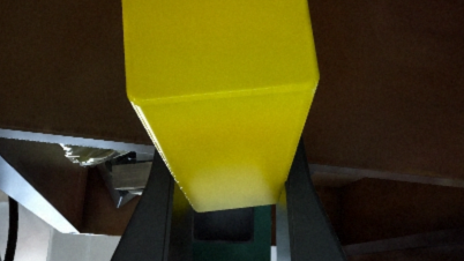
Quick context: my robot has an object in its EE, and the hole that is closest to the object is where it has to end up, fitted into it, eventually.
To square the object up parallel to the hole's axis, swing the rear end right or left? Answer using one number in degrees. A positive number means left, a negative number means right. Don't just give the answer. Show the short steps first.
Leading end at x=232, y=166
50 mm back along its center line: x=226, y=102
If it were straight, that would be at x=213, y=106
The difference has a component of 13.4 px right
At about 4.71 px/mm, that's 13.4 / 4.71 = 2.8 mm
Its rear end leans asin(2.8 / 50) = 3° that way, so its leading end points left
Final answer: 3

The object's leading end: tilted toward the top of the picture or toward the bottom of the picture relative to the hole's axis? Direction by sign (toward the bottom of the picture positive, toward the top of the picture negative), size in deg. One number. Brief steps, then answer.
Leading end at x=232, y=166
50 mm back along its center line: x=226, y=102
If it were straight, that would be at x=213, y=106
The difference has a component of 3.5 px toward the top of the picture
At about 4.43 px/mm, that's 3.5 / 4.43 = 0.8 mm
Its rear end leans asin(0.8 / 50) = 1° that way, so its leading end points toward the bottom of the picture
Final answer: 1

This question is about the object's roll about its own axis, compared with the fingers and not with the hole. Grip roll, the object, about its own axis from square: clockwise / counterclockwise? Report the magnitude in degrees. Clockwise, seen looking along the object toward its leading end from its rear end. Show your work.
Across its leading end, its midline runs from x=189, y=171 to x=275, y=161
Square in the fingers, that would run from x=189, y=166 to x=275, y=166
So it's rolled about 7° counterclockwise
Final answer: 7° counterclockwise

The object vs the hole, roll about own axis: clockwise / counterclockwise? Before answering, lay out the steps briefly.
Across its leading end, its midline runs from x=189, y=171 to x=275, y=161
Matched to the hole, that would run from x=189, y=165 to x=275, y=167
So it's rolled about 8° counterclockwise
Final answer: Counterclockwise
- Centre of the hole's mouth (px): x=223, y=211
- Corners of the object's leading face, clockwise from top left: x=185, y=130, x=270, y=121, x=281, y=203, x=193, y=214
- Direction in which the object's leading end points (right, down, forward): [-0.02, 0.25, 0.97]

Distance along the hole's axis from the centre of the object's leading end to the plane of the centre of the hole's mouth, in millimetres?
Hard to tell from nearly end-on: roughly 76 to 100 mm. A look from the side would help.
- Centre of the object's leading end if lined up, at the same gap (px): x=195, y=168
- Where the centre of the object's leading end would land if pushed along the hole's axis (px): x=246, y=210
